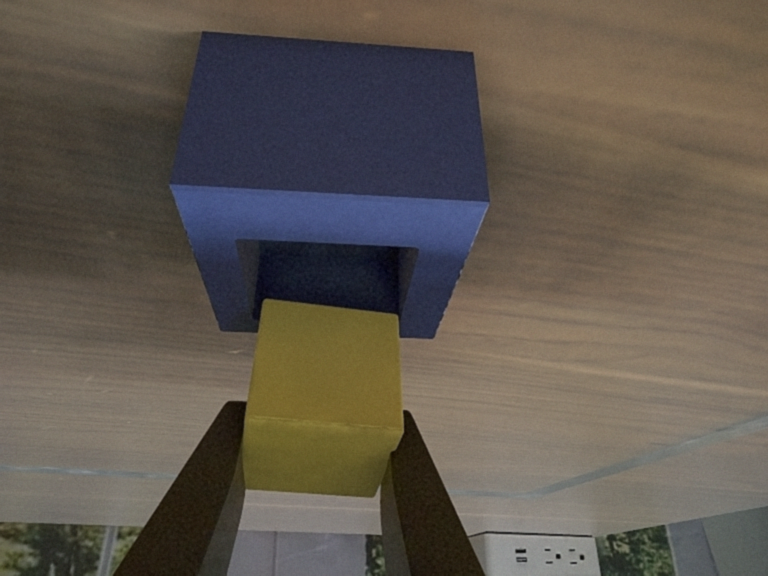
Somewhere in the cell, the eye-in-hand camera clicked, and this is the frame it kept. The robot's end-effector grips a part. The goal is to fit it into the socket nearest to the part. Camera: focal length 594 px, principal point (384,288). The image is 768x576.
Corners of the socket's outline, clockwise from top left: (234,238), (419,247), (398,325), (252,319)
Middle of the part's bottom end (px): (323,346)
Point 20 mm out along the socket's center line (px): (321,399)
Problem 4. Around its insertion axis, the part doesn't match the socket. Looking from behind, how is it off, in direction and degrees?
Clockwise by 7°
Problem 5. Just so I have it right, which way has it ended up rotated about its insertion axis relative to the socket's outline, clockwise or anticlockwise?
Clockwise
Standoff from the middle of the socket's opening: 3.4 mm
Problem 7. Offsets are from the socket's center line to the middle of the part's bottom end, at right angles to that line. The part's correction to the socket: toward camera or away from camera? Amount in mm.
Toward camera, 17.4 mm.
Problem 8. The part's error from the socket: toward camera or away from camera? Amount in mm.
Away from camera, 17.4 mm.
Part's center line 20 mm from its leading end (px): (318,438)
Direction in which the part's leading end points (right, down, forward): [-0.02, -0.73, 0.69]
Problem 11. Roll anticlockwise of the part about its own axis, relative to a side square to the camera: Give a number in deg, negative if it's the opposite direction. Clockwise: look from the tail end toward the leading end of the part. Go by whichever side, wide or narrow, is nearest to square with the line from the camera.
-5
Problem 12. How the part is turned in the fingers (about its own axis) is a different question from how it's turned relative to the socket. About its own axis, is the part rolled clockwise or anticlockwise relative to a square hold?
Clockwise
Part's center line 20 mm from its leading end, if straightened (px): (318,449)
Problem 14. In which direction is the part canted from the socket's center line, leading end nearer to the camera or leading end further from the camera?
Further
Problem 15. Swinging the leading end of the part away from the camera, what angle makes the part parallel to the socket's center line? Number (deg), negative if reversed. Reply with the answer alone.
-14
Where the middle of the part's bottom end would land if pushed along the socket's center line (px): (324,330)
